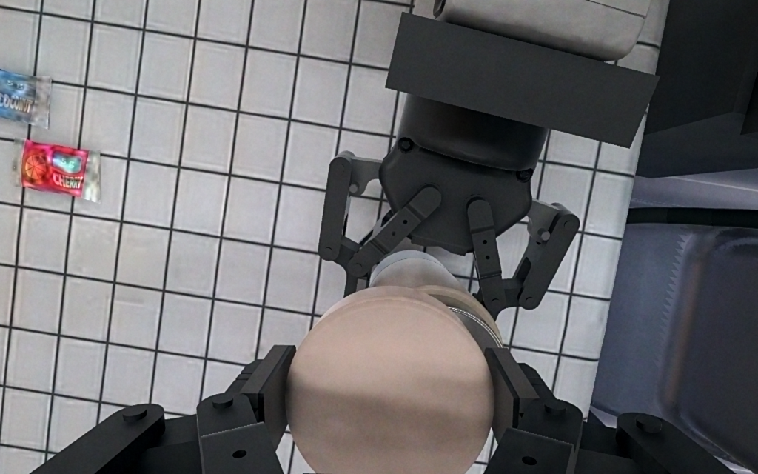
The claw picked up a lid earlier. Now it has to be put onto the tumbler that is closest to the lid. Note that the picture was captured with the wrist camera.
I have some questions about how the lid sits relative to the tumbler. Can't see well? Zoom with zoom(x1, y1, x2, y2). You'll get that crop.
zoom(140, 54, 560, 474)
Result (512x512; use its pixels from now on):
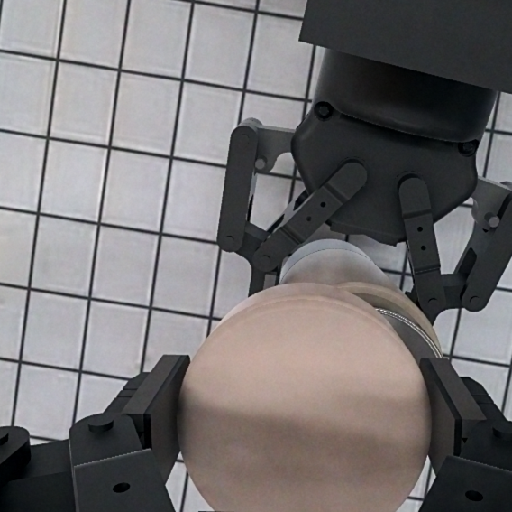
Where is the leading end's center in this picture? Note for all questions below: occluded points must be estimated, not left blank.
[304, 390]
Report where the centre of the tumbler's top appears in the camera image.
[360, 393]
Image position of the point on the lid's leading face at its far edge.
[323, 496]
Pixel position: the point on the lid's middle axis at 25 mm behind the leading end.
[303, 424]
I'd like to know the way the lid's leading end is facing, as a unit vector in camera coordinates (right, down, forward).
[0.03, -0.02, 1.00]
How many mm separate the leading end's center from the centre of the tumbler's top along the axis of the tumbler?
12.3 mm
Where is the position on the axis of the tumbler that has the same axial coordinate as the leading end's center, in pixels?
[365, 410]
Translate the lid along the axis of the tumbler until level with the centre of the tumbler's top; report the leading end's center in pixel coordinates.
[303, 375]
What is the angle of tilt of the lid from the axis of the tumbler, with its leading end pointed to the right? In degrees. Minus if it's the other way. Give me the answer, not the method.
0.9
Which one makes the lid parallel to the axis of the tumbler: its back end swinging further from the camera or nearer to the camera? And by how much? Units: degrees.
Further, 3.0 degrees
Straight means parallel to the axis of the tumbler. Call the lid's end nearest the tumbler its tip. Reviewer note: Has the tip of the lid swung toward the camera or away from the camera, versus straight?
The tip has swung 3.0° away from the camera.
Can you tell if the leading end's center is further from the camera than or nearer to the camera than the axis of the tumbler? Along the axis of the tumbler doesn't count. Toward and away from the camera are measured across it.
Nearer
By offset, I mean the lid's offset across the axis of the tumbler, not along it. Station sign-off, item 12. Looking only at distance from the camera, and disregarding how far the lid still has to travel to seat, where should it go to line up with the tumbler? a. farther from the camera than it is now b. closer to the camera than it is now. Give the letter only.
a
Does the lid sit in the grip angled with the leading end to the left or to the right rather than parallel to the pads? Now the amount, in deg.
Left, 0.5 degrees
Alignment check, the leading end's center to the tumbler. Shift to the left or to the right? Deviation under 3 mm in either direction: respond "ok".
Right
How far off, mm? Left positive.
16.7 mm
